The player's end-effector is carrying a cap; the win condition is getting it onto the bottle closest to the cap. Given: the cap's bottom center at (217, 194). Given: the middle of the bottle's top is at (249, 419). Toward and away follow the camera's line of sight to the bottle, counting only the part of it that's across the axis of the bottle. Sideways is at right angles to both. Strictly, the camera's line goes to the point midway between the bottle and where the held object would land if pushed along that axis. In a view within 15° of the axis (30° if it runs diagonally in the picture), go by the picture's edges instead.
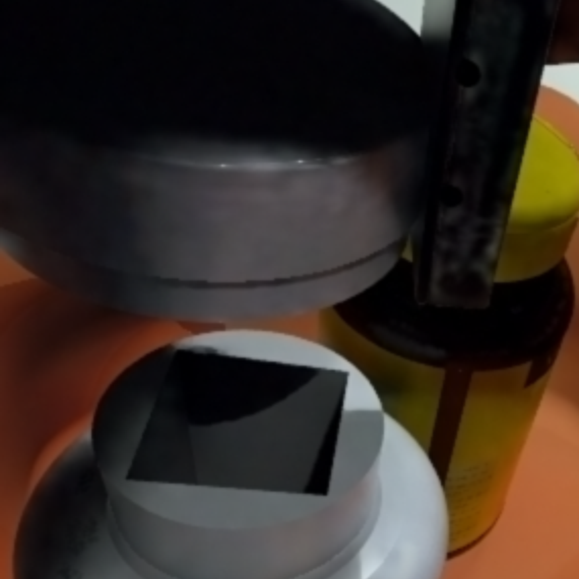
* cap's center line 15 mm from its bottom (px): (202, 44)
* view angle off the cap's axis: 54.5 degrees
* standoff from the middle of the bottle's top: 30.5 mm
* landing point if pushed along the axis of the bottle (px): (234, 396)
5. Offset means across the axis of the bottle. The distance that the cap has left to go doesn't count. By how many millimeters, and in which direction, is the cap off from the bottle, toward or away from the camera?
4.0 mm away from the camera
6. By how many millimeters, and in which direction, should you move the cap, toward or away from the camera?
4.0 mm toward the camera
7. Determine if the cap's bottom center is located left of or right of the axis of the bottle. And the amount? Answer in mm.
left, 1.5 mm
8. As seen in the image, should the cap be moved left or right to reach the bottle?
Right
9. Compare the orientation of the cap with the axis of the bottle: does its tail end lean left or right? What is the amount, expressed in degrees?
left, 0.9 degrees
